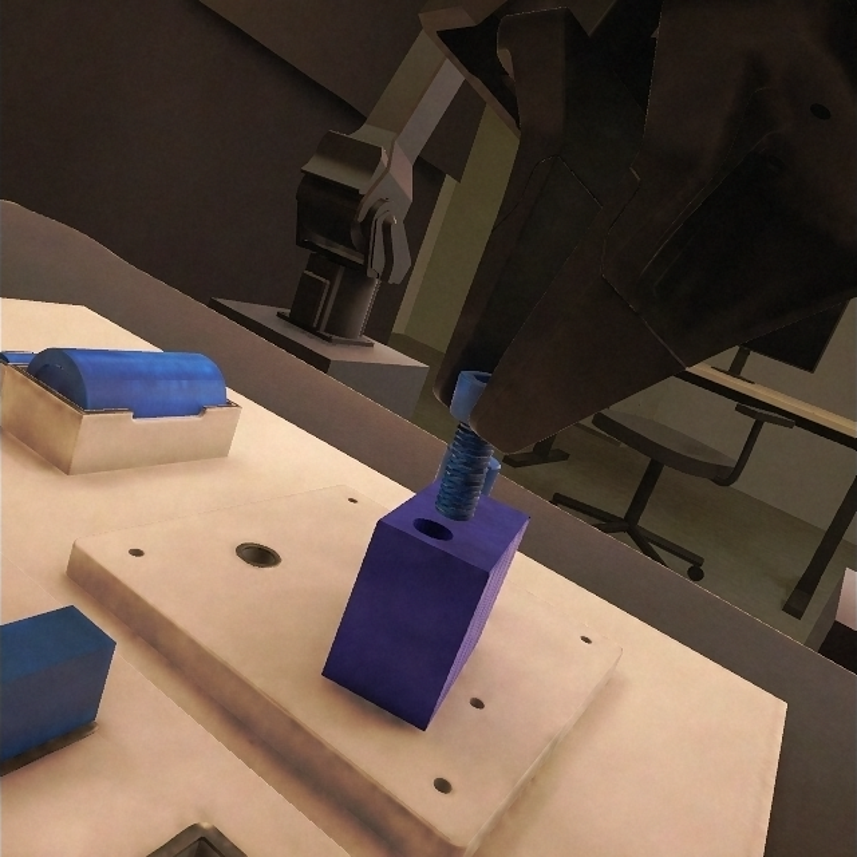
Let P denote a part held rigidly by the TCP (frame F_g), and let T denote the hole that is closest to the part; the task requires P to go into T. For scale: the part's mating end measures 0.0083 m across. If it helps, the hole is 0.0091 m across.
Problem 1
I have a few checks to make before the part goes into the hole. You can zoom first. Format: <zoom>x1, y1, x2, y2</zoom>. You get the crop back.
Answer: <zoom>350, 430, 520, 600</zoom>
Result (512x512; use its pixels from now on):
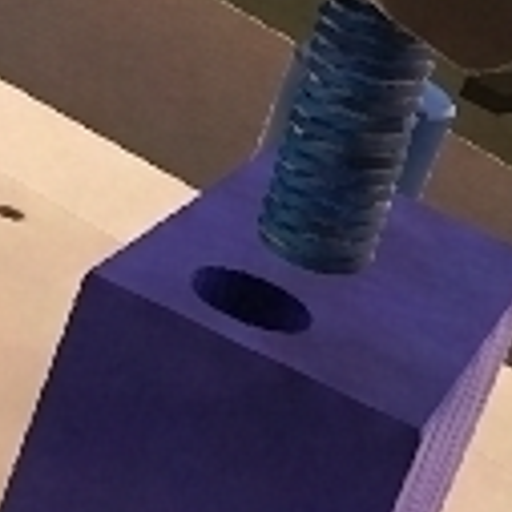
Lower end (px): [313, 245]
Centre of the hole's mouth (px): [250, 299]
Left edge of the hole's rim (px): [188, 274]
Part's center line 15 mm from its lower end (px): [373, 41]
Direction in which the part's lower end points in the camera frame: [-0.25, 0.92, 0.31]
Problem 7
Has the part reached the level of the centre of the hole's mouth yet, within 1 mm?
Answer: No
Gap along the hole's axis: 6.1 mm
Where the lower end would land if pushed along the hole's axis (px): [282, 324]
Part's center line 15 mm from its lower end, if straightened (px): [393, 43]
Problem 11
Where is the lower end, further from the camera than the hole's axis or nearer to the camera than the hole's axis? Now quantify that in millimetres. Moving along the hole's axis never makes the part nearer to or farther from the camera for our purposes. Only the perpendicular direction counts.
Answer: Nearer, 2.2 mm
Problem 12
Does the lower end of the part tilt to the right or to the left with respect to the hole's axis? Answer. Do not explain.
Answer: Right
